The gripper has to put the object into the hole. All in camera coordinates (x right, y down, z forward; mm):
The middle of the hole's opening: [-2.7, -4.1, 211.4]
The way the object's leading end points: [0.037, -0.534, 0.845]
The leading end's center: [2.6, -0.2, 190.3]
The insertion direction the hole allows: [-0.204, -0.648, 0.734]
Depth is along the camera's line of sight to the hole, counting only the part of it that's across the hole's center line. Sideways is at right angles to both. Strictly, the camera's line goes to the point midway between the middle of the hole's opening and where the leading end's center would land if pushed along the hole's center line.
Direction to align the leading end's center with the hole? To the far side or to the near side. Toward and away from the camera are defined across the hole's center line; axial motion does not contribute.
Far side
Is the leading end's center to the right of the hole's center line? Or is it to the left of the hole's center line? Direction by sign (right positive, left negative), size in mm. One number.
4
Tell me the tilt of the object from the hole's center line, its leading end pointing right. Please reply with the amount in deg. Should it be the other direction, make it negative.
11
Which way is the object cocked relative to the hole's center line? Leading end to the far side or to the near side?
Far side
